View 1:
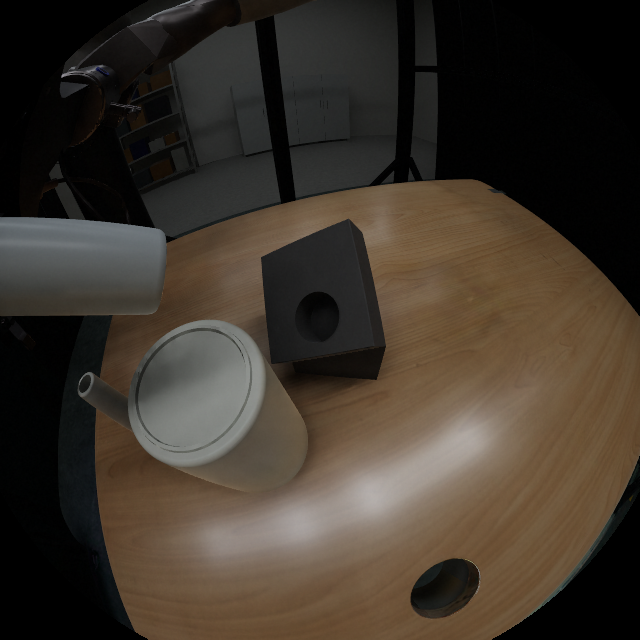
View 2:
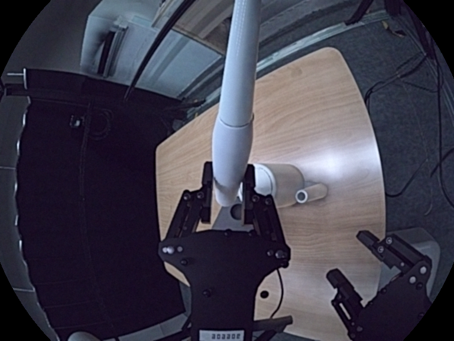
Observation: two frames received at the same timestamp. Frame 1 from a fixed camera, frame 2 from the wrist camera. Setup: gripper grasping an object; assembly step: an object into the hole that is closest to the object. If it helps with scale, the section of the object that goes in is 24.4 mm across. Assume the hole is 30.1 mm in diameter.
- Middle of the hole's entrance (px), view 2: [238, 211]
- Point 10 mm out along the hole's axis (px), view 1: [306, 315]
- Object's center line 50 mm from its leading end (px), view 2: [227, 183]
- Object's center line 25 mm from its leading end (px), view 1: [74, 267]
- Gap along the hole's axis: 97.2 mm
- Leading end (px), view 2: [225, 197]
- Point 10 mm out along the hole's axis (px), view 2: [237, 210]
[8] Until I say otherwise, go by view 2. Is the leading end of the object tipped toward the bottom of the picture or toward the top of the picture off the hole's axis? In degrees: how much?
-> Up, 1°
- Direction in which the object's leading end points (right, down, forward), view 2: [-0.03, 0.40, 0.92]
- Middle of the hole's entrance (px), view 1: [316, 316]
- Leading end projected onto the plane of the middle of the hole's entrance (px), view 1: [324, 311]
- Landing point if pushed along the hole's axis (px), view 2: [234, 211]
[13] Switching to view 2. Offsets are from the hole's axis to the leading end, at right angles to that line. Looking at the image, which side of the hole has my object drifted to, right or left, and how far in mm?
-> Left, 6.3 mm
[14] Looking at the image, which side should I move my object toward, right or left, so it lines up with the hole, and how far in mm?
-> Right, 6.3 mm
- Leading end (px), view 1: [157, 271]
